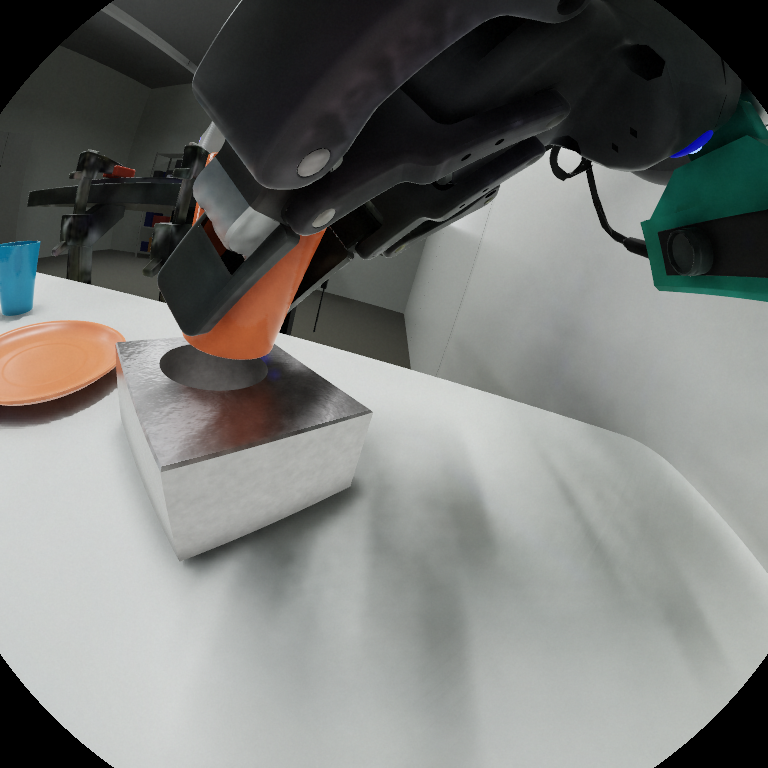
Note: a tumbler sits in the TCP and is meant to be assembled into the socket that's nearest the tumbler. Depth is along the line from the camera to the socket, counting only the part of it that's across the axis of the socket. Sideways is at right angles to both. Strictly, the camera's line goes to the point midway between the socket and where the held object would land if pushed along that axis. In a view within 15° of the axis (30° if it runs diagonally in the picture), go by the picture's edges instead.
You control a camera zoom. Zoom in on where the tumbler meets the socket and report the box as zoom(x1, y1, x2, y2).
zoom(130, 230, 380, 480)
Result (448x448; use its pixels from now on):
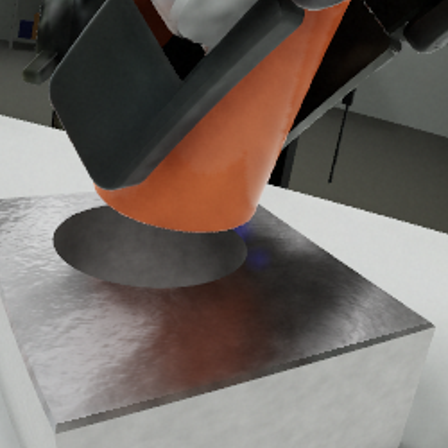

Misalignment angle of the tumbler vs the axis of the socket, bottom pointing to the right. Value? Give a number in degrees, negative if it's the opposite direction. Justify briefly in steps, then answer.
Bottom at (174, 194)
10 mm back along its center line: (186, 141)
If it were straight, that would be at (181, 139)
The difference has a component of 4.5 px to the right
At about 5.6 px/mm, that's 4.5 / 5.6 = 0.8 mm
Its tail end leans asin(0.8 / 10) = 5° that way, so its bottom points to the left
Answer: -5

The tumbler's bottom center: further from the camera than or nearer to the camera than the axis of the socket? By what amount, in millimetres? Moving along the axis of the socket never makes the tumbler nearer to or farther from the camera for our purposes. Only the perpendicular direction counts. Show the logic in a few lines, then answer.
Bottom at (174, 194), socket at (150, 239)
Gap along the axis ≈ 9.0 mm
Pushed straight in, it lands at (169, 240)
Its miss has a component of 0.5 px further from the camera
Scale that way ≈ 2.2 px/mm
Offset = 0.5 / 2.2 = 0.2 mm
Answer: 0.2 mm further

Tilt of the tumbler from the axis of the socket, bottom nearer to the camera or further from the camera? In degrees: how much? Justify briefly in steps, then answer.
Bottom at (174, 194)
10 mm back along its center line: (186, 141)
If it were straight, that would be at (181, 139)
The difference has a component of 0.9 px nearer to the camera
At about 1.41 px/mm, that's 0.9 / 1.41 = 0.6 mm
Its tail end leans asin(0.6 / 10) = 3° that way, so its bottom points further from the camera
Answer: 3° further

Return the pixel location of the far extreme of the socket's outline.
(155, 204)

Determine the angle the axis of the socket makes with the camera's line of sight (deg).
66

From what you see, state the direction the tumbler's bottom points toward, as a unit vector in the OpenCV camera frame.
[-0.37, 0.85, 0.37]

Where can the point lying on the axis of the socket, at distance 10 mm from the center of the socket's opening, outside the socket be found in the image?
(155, 187)

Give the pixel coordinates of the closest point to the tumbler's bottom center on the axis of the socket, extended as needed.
(154, 192)
